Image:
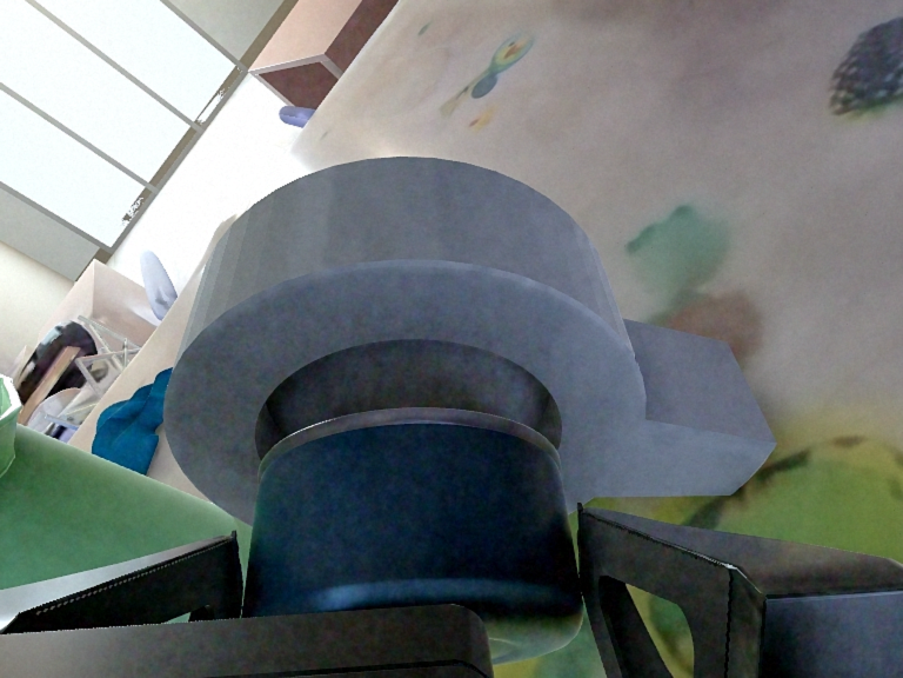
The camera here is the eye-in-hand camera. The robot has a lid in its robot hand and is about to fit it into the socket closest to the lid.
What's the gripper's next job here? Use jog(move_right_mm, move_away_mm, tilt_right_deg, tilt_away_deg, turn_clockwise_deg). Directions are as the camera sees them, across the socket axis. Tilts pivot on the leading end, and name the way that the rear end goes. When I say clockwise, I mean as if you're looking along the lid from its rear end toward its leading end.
jog(0.0, 0.7, 0, -12, 0)
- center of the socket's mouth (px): (410, 446)
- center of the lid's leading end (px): (411, 473)
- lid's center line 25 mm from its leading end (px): (414, 581)
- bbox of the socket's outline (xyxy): [254, 339, 561, 524]
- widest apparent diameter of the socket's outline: 306 px
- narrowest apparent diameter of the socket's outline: 185 px
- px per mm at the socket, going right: 4.0
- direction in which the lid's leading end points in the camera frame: [-0.05, -0.84, 0.55]
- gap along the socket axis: 8.5 mm
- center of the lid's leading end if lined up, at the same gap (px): (411, 475)
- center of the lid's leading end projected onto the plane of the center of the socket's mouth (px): (411, 445)
